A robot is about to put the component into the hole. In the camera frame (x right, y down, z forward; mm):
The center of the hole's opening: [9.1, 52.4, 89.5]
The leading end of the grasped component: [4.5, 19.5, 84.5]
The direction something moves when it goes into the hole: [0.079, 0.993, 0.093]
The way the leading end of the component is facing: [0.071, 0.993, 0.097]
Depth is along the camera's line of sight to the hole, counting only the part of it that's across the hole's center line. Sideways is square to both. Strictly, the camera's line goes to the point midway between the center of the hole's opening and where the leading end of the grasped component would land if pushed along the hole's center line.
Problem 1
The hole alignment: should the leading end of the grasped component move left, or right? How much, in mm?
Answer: Right, 1.8 mm
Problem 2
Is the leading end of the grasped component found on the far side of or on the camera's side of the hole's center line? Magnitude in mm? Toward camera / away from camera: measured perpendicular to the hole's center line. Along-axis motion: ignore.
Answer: Camera's side, 2.0 mm
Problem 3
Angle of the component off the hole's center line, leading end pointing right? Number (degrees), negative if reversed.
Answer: -1
